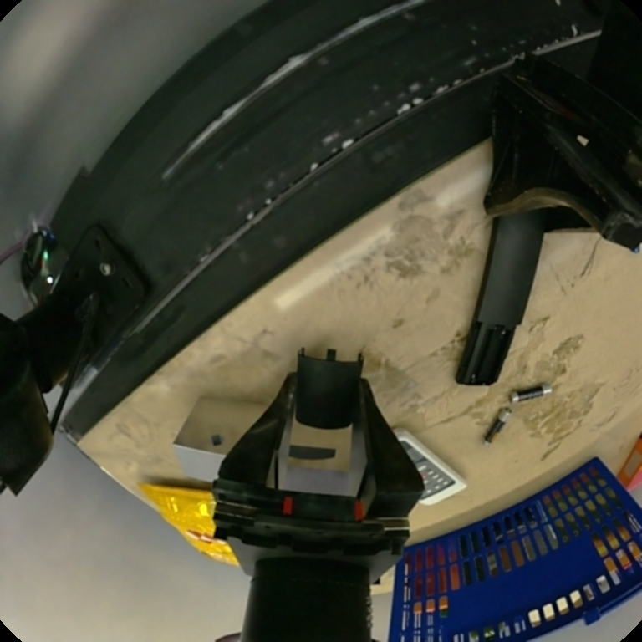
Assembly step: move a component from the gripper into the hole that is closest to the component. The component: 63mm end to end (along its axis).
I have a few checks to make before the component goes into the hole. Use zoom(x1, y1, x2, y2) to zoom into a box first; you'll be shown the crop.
zoom(190, 290, 390, 490)
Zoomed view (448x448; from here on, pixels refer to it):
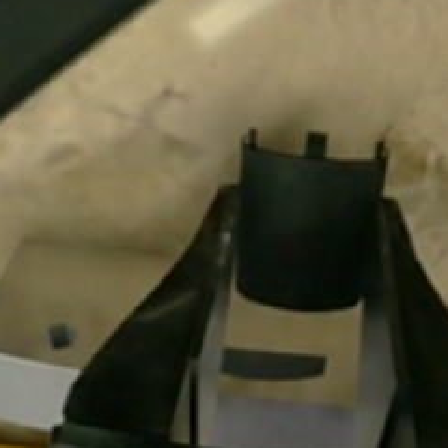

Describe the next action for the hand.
Move the component 10.5 mm left and 8.0 mm toward the camera. Then guide it straight in.

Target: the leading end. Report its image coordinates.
(296, 305)

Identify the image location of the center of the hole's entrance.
(258, 364)

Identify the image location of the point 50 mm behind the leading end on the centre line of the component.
(313, 171)

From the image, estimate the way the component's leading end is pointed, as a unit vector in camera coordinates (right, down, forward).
[-0.08, 0.89, 0.45]

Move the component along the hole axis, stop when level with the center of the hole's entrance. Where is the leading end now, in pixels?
(292, 348)

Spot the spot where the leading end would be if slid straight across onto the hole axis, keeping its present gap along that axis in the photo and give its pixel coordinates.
(260, 321)
